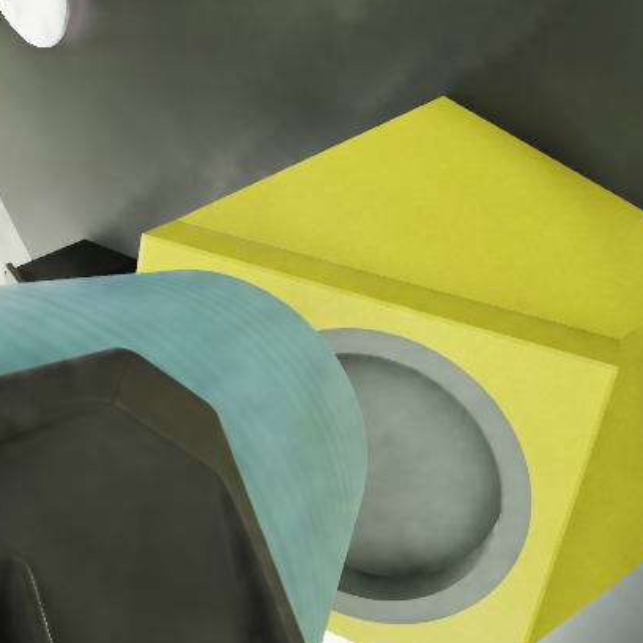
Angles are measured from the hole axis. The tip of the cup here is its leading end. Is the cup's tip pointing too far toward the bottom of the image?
Yes

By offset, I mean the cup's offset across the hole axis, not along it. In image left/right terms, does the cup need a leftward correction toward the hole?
No

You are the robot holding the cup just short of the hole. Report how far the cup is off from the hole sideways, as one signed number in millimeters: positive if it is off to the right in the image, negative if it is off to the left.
-14 mm

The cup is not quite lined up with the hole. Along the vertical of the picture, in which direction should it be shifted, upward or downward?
Downward
